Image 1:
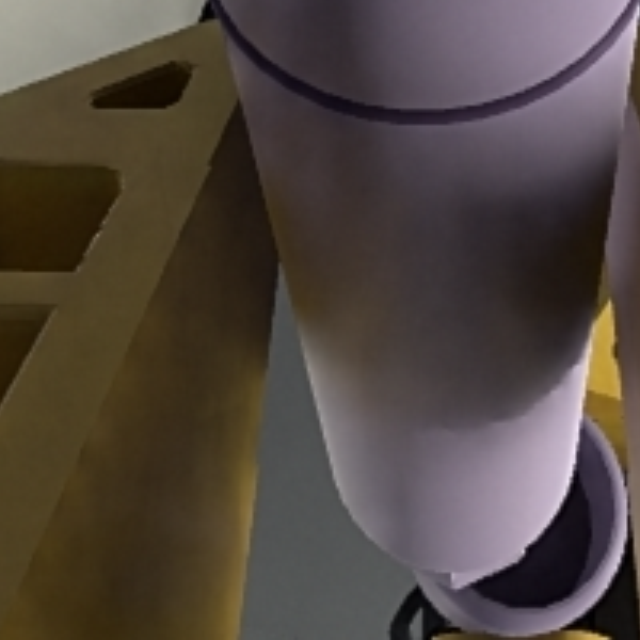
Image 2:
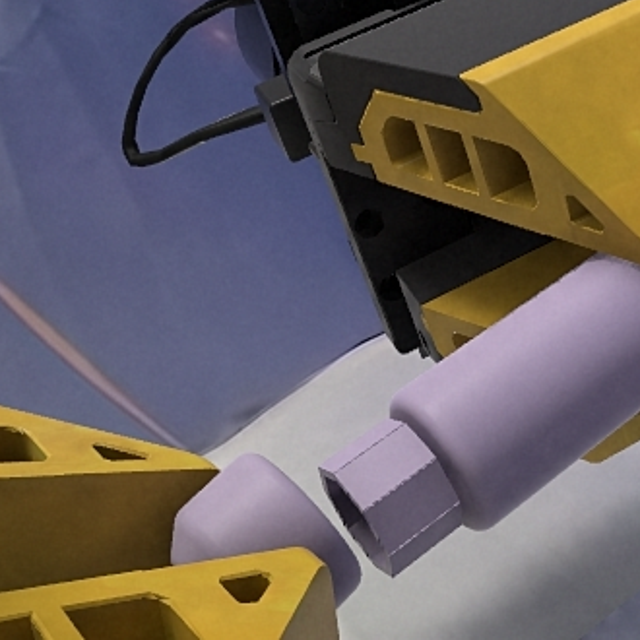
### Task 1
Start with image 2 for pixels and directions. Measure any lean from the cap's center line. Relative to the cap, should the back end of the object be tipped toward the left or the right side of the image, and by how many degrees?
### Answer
Toward the left side, 9.0 degrees
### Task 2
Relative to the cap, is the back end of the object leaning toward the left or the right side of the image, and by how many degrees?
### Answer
Toward the right side, 9.0 degrees
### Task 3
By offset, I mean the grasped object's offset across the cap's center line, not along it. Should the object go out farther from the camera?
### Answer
No
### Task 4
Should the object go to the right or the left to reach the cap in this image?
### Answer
The left
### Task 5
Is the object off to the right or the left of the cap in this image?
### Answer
The right
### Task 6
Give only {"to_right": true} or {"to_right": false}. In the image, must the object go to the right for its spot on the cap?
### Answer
{"to_right": false}
